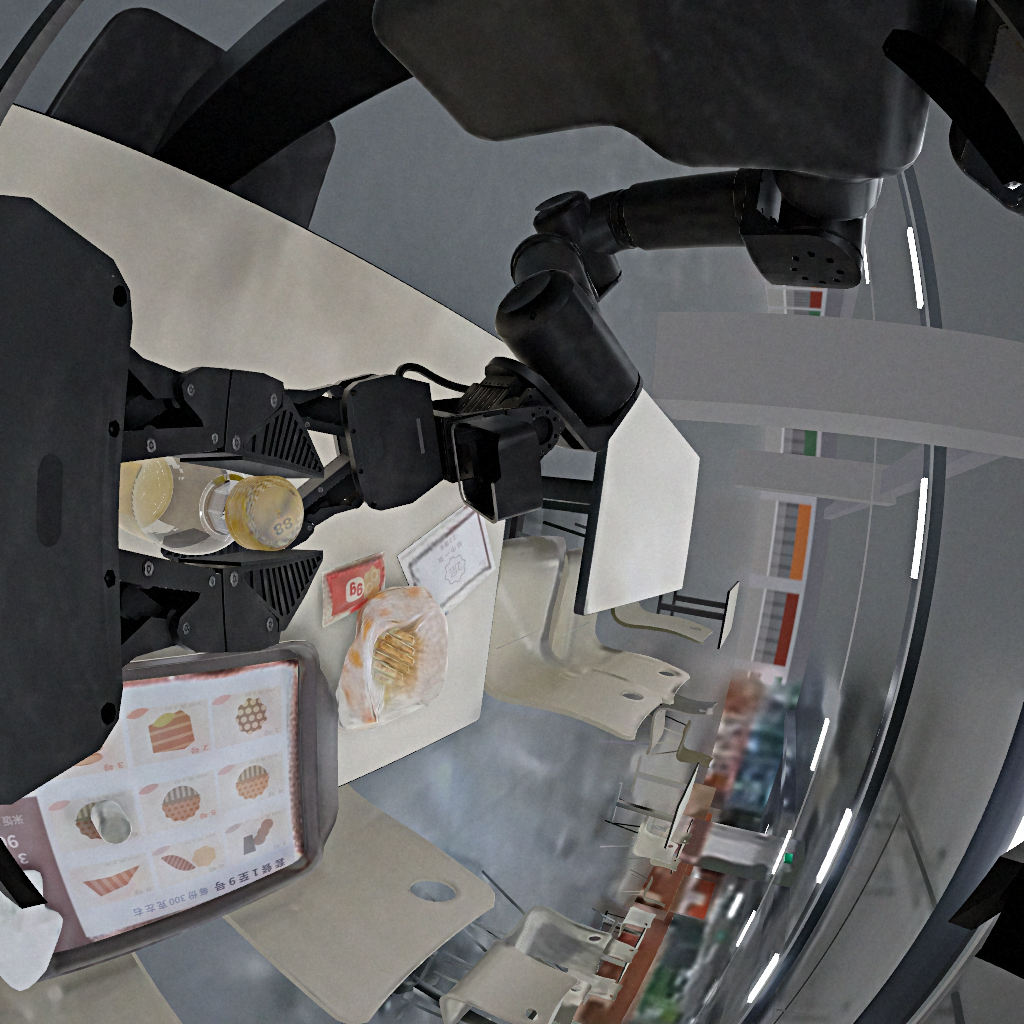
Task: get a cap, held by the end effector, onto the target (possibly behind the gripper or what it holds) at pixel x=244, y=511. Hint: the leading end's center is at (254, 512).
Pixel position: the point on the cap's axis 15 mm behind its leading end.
(274, 513)
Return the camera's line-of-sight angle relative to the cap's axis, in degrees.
32.2 degrees
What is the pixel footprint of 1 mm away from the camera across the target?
1.9
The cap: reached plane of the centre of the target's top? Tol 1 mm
No
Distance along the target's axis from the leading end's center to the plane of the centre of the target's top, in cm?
1.36 cm
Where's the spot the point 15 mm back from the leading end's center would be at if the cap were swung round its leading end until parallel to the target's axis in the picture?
(273, 516)
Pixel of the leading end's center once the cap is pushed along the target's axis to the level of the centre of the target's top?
(239, 509)
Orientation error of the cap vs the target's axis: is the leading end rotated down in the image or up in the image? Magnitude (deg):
Down, 5.0 degrees
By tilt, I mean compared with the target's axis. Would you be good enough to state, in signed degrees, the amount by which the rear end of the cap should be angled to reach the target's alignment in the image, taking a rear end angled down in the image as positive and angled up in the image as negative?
+5.0°
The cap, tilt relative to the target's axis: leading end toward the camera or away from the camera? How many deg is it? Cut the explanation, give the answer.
Toward, 0.6 degrees
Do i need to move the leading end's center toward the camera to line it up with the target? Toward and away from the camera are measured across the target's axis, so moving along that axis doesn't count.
No
